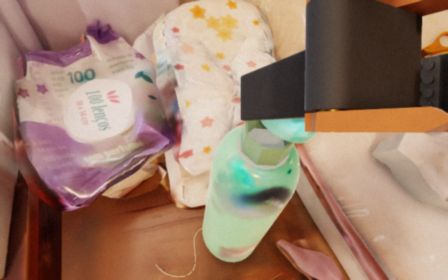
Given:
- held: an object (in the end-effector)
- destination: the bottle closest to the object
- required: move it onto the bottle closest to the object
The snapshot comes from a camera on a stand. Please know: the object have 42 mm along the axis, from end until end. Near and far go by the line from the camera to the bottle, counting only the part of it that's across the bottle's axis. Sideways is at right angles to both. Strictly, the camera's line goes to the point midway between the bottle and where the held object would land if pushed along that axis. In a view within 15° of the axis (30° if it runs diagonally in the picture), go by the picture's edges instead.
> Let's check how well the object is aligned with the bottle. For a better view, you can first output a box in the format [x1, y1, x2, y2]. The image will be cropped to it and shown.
[230, 70, 350, 190]
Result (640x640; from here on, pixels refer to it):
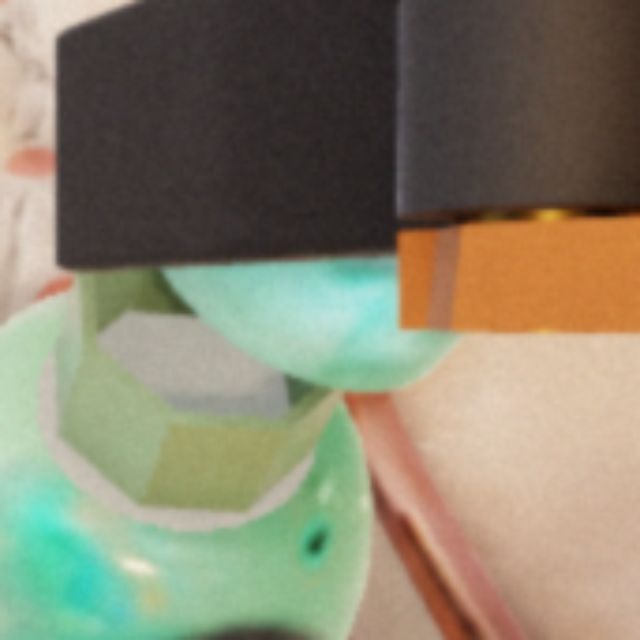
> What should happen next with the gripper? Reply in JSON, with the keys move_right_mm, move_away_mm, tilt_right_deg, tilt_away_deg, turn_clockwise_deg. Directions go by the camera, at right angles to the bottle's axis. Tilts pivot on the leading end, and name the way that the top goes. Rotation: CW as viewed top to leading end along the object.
{"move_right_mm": -4.7, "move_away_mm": -6.4, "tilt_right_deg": -11, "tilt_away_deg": -9, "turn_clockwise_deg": 0}
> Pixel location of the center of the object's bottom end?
[292, 255]
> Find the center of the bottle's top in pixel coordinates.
[214, 314]
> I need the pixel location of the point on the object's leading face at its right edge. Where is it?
[445, 345]
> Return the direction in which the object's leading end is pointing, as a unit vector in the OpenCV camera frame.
[-0.35, 0.61, 0.71]
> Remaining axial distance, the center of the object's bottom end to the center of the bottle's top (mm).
5 mm
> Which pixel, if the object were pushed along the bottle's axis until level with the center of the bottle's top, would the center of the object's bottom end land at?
[278, 288]
